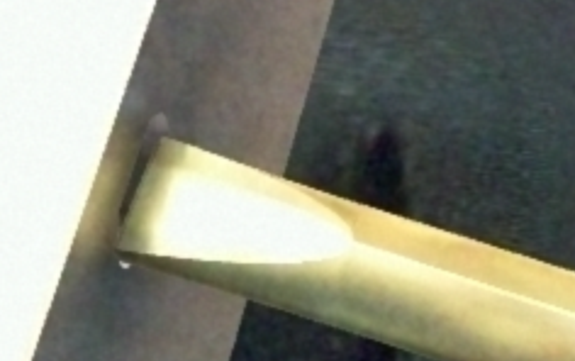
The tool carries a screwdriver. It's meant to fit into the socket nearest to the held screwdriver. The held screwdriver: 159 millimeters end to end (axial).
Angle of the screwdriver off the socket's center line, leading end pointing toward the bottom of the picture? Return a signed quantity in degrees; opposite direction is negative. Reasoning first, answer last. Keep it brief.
Leading end at (136, 196)
30 mm back along its center line: (446, 297)
If it were straight, that would be at (453, 266)
The difference has a component of 31.7 px toward the bottom of the picture
At about 11.23 px/mm, that's 31.7 / 11.23 = 2.8 mm
Its rear end leans asin(2.8 / 30) = 5° that way, so its leading end points toward the top of the picture
So: -5
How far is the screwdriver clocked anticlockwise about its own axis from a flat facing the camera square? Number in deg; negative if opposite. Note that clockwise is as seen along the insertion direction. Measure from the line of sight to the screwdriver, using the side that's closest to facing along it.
-21
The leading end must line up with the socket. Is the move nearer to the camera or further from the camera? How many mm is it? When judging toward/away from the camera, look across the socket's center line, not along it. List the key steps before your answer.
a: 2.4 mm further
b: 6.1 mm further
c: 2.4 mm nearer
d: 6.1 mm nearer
Leading end at (136, 196), socket at (143, 190)
Gap along the axis ≈ 1.1 mm
Pushed straight in, it lands at (125, 194)
Its miss has a component of 16.8 px nearer to the camera
Scale that way ≈ 2.76 px/mm
Offset = 16.8 / 2.76 = 6.1 mm
So: b
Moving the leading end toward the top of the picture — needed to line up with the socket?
Yes
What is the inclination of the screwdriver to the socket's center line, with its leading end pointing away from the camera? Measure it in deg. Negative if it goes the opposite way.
-4
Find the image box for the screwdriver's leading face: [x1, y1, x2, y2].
[110, 132, 160, 262]
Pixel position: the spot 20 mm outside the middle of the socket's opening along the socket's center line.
(344, 234)
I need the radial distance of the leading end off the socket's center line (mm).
6.1 mm
